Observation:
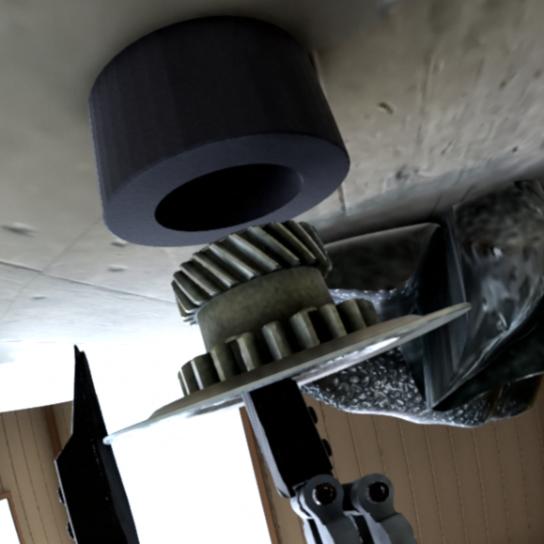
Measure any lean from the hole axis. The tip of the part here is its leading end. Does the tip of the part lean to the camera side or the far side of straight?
It leans to the far side, by 5°.
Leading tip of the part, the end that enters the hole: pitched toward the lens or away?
Away
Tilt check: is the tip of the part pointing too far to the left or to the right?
left
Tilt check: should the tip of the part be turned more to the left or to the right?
right
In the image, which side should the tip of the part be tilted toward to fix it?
Right
